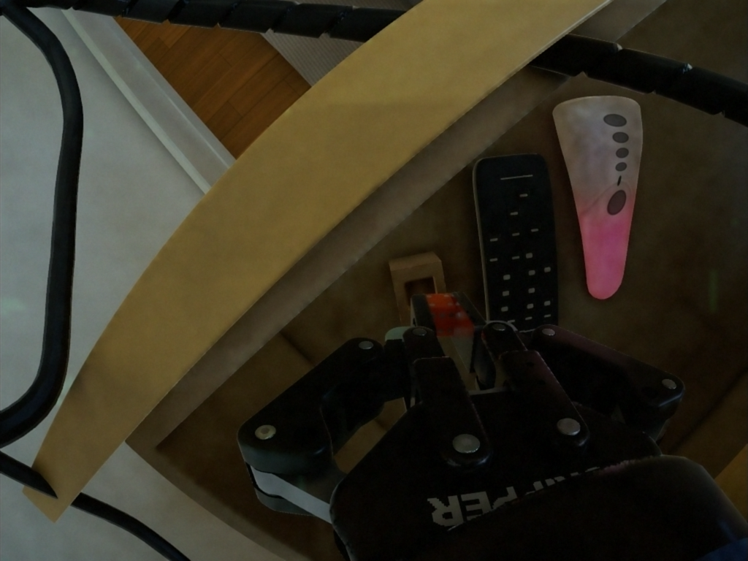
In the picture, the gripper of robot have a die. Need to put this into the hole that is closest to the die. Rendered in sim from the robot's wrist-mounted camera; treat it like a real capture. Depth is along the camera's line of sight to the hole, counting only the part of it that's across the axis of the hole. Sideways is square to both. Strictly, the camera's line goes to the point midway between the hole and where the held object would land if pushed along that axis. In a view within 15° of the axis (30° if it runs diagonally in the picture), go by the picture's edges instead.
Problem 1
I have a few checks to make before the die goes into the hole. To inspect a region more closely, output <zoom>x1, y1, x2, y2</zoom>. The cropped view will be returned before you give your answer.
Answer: <zoom>380, 260, 480, 360</zoom>
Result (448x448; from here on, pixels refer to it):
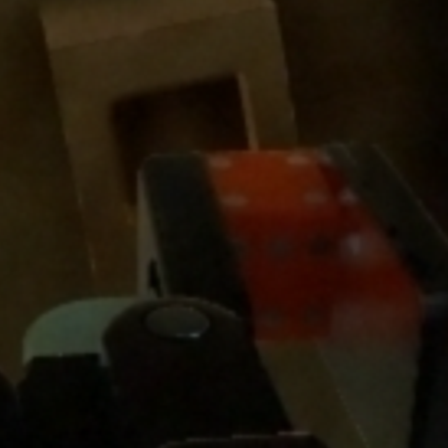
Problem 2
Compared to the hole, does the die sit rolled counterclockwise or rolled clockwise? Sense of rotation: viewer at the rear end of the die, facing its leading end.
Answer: Clockwise
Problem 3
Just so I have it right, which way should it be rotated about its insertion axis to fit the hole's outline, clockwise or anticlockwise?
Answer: Anticlockwise
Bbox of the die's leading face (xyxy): [175, 144, 322, 273]
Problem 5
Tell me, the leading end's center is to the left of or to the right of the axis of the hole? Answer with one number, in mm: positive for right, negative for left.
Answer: 3.5
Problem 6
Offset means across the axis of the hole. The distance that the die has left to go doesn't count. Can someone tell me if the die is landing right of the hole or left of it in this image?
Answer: It's landing right of it.
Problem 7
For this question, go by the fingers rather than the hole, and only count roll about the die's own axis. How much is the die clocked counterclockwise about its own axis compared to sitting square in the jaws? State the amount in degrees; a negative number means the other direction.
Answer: -1
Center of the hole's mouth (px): (186, 151)
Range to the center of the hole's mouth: 20.4 cm
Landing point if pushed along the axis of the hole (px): (212, 139)
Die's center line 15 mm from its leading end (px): (276, 281)
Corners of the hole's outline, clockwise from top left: (103, 97), (245, 68), (267, 202), (129, 231)
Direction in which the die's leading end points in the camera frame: [-0.04, -0.41, 0.91]
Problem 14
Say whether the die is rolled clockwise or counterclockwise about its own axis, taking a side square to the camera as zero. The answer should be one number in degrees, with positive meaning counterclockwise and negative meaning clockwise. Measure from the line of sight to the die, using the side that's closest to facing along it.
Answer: -22
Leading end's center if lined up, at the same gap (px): (218, 223)
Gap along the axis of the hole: 26.6 mm
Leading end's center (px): (248, 209)
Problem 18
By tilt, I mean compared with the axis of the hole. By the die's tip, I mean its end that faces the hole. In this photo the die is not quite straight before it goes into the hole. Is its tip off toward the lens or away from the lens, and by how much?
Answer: Toward the lens, 9°
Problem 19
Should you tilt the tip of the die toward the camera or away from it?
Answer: away
